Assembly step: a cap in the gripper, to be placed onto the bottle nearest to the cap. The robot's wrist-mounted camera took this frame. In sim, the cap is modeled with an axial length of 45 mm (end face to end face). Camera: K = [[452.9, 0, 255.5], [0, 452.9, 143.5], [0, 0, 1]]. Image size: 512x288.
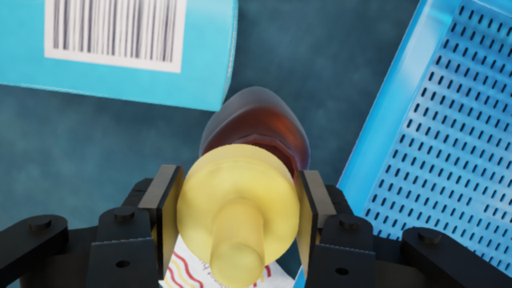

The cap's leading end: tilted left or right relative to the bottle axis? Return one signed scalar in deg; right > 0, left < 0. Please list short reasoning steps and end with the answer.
Leading end at (239, 197)
30 mm back along its center line: (238, 239)
If it were straight, that would be at (239, 229)
The difference has a component of 2.3 px left
At about 3.43 px/mm, that's 2.3 / 3.43 = 0.7 mm
Its tail end leans asin(0.7 / 30) = 1° that way, so its leading end points right
Final answer: 1

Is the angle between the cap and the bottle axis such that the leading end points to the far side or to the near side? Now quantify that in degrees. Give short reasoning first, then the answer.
If it were straight, the cap would be seen about 18° from end-on
It's seen about 24° from end-on
Its tail end leans 24 - 18 = 6° to the far side, so its leading end points to the near side
Final answer: near side, 6 degrees

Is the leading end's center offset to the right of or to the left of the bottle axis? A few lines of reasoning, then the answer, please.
Leading end at (239, 197), bottle at (258, 180)
Gap along the axis ≈ 21.8 mm
Pushed straight on, it lands at (238, 181)
Its miss has a component of 19.7 px left
Scale that way ≈ 2.48 px/mm
Offset = 19.7 / 2.48 = 7.9 mm
Final answer: left
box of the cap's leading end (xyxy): [181, 143, 295, 248]
